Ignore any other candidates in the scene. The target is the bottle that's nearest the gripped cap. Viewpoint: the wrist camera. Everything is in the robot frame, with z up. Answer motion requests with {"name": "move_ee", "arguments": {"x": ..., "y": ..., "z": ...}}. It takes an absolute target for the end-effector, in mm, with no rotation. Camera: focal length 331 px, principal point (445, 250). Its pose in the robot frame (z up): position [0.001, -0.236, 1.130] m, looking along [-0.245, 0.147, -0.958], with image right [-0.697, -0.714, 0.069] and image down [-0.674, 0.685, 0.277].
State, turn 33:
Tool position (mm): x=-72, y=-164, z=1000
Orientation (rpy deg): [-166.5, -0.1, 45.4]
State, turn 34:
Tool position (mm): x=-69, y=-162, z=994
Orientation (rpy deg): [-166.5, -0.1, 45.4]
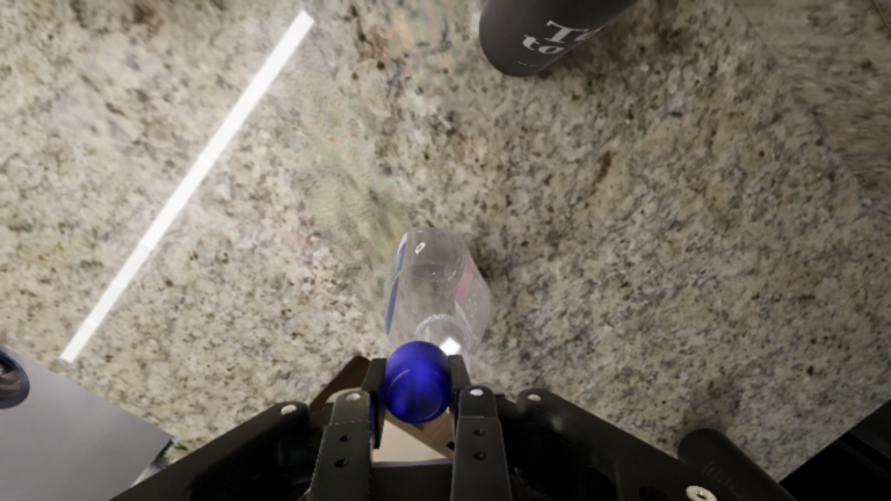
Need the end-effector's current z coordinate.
994 mm
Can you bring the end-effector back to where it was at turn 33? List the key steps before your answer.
Now at x=-69, y=-162, z=994
Move by x=-3, y=-2, z=6
x: -69 - 3 = -72
y: -162 - 2 = -164
z: 994 + 6 = 1000
Answer: {"name": "move_ee", "arguments": {"x": -72, "y": -164, "z": 1000}}
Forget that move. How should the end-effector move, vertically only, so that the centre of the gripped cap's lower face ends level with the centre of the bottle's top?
{"name": "move_ee", "arguments": {"x": -69, "y": -162, "z": 989}}
